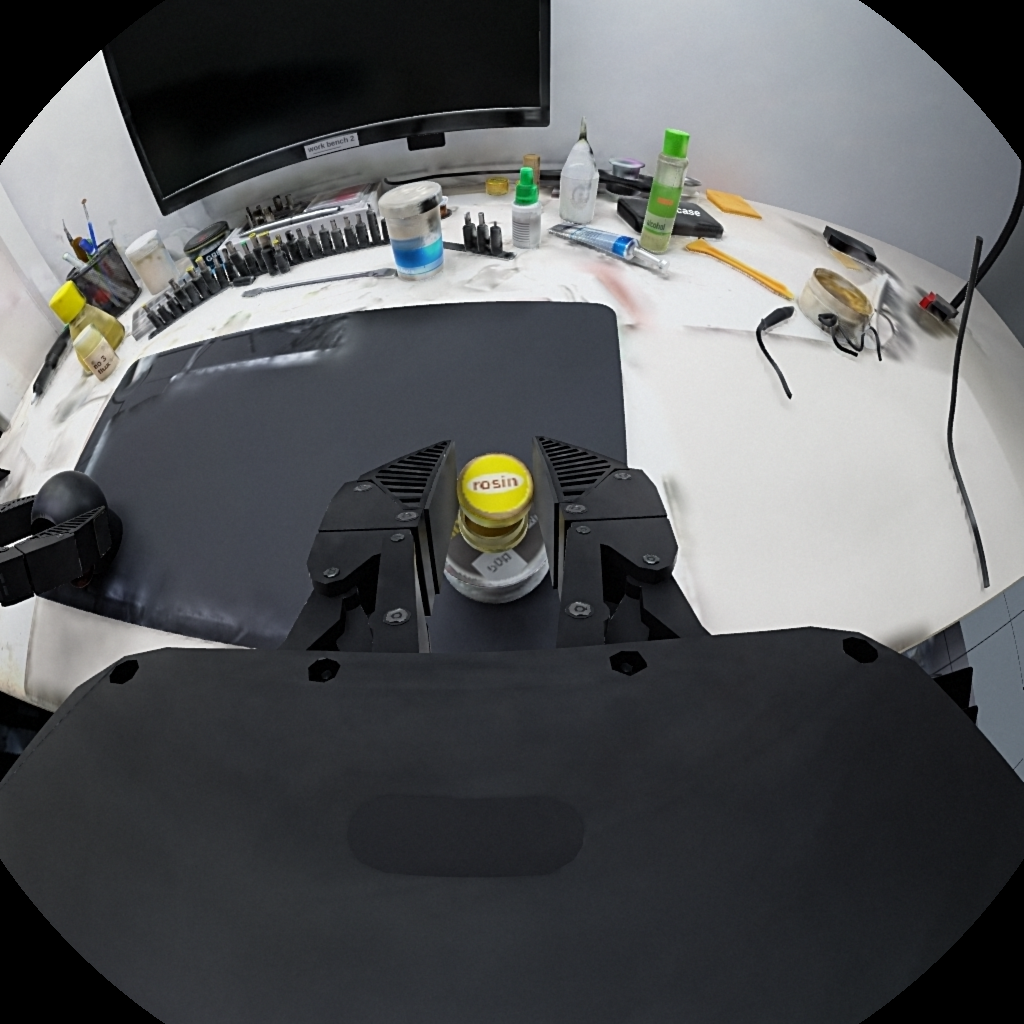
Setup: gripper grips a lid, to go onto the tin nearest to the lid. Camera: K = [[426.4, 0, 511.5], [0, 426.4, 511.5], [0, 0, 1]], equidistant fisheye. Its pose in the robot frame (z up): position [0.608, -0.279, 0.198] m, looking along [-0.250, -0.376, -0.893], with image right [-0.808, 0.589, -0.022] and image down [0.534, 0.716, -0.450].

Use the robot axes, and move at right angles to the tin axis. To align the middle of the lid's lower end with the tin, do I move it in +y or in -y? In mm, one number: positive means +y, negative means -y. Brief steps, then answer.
Move right ≈ -2.4 mm, along [-0.88, 0.48, 0.00]
Move away from the camera ≈ -2.5 mm, along [-0.48, -0.88, 0.00]
y: -2.4 × 0.48 + -2.5 × -0.88 = 1.0 mm
Final answer: 1.0
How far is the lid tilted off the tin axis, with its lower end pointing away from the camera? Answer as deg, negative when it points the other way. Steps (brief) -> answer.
If it were straight, the lid would be seen about 29° from end-on
It's seen about 29° from end-on
Its top leans 29 - 29 = 0°
Final answer: 0
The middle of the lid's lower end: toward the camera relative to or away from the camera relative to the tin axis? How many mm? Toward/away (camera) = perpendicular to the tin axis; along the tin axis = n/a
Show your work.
Lower end at x=496, y=493, tin at x=492, y=509
Gap along the axis ≈ 8.7 mm
Pushed straight on, it lands at x=497, y=503
Its miss has a component of 5.4 px away from the camera
Scale that way ≈ 2.14 px/mm
Offset = 5.4 / 2.14 = 2.5 mm
Final answer: 2.5 mm away
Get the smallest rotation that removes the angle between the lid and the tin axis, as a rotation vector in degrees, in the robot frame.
[1, 1, 0]
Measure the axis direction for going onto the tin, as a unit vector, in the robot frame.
[0.00, 0.00, -1.00]
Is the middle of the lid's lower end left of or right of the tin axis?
Right
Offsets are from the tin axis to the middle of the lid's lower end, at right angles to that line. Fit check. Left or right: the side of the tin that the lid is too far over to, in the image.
Right
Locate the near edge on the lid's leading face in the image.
x=500, y=527
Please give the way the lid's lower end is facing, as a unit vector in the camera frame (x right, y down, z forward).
[0.00, 0.44, 0.90]
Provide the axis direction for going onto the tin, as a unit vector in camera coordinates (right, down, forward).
[0.02, 0.45, 0.89]
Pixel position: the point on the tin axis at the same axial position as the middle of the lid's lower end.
x=490, y=499
